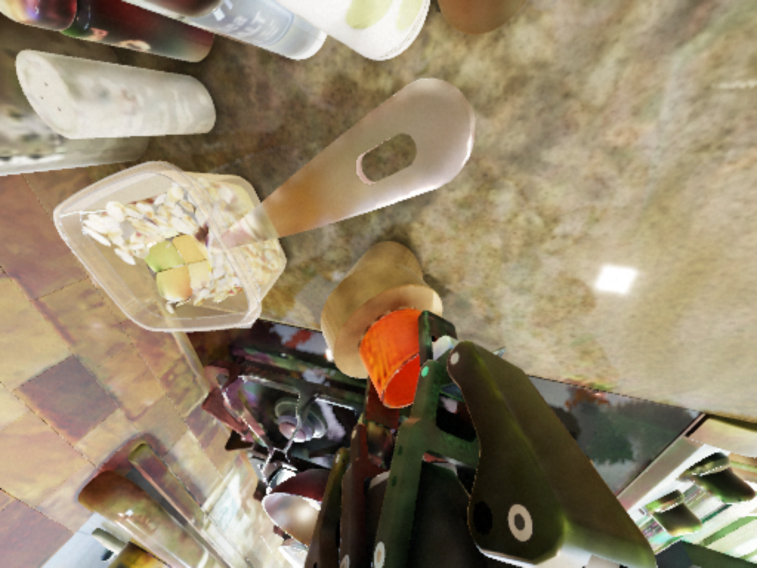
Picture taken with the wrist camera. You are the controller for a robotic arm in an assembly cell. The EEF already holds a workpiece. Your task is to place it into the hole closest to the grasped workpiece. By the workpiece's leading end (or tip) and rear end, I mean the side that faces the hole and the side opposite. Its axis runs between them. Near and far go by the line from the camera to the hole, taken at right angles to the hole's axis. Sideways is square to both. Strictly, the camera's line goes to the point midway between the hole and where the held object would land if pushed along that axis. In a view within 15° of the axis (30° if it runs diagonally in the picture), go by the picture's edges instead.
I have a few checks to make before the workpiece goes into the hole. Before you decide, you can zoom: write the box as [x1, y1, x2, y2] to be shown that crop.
[340, 240, 490, 390]
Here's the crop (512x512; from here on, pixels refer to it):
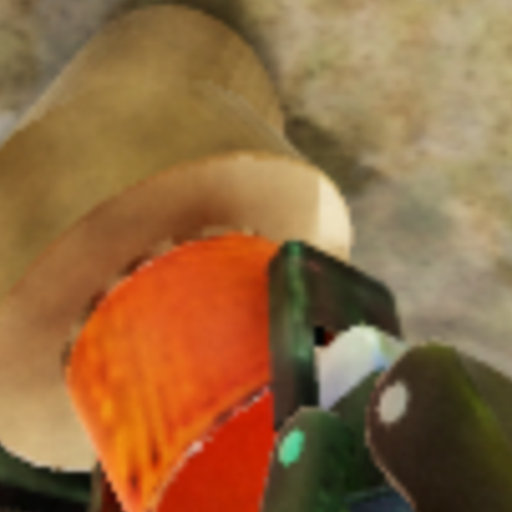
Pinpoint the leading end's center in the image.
(182, 328)
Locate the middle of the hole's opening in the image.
(179, 327)
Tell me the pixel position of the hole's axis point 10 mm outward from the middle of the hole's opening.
(203, 361)
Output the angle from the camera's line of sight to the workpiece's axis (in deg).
57
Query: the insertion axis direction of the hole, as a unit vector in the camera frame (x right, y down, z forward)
[-0.44, -0.54, 0.72]
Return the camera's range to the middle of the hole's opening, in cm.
19.0 cm
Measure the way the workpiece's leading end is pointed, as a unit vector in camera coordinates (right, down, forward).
[-0.45, -0.55, 0.70]
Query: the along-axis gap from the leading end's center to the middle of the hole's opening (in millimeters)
7
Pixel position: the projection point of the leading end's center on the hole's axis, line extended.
(195, 350)
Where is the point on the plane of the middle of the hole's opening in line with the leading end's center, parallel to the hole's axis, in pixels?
(166, 305)
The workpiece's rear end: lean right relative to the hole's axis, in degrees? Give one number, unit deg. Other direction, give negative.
0
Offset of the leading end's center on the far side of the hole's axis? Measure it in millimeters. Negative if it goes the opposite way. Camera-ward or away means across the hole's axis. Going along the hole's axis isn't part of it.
-9
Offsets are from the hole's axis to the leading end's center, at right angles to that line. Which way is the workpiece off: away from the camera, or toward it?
toward
